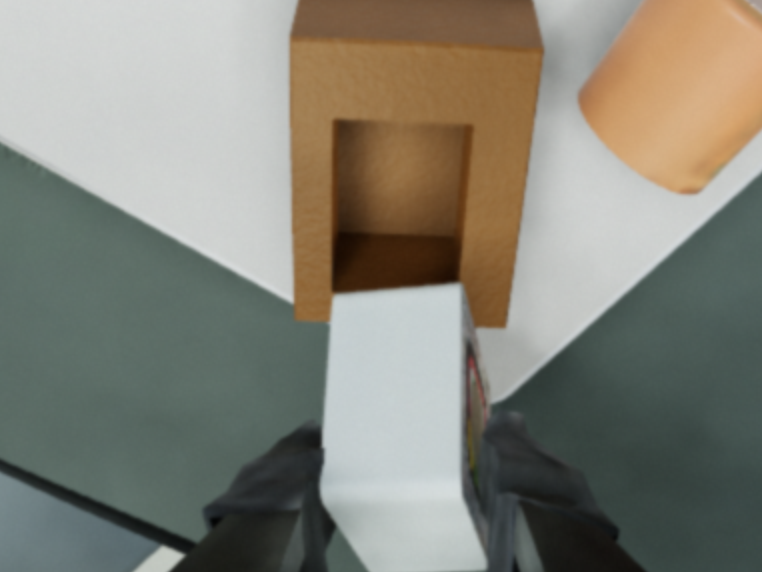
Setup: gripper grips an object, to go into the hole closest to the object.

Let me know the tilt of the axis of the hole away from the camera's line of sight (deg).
35 degrees

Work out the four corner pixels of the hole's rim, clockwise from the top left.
(332, 118), (474, 124), (457, 297), (331, 292)

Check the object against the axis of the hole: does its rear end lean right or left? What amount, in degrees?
Left, 1 degree

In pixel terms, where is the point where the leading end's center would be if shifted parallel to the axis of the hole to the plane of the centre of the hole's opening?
(417, 216)

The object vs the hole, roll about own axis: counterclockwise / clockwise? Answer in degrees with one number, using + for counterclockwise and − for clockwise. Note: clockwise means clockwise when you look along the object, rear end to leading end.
13

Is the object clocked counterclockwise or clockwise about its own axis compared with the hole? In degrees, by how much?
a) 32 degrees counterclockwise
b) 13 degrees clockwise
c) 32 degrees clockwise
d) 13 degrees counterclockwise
d

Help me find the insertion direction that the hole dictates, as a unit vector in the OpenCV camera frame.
[-0.02, -0.69, 0.72]

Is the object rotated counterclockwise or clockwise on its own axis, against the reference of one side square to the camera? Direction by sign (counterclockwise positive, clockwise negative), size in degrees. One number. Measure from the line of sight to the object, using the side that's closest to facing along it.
11

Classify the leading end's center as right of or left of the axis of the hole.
Right

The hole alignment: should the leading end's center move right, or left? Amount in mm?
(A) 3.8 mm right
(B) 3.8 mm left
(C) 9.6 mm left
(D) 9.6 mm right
B

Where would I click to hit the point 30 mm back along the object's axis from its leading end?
(413, 498)

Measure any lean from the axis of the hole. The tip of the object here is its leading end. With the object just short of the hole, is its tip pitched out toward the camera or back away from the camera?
Out toward the camera

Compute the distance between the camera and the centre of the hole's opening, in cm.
21.9 cm

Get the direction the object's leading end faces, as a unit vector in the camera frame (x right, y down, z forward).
[0.01, -0.87, 0.49]

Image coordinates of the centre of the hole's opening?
(398, 213)

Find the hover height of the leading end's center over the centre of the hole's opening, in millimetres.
37.9 mm

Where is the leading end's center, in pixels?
(417, 340)

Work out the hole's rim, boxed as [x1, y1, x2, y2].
[331, 118, 474, 297]

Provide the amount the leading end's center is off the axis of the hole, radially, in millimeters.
3.8 mm
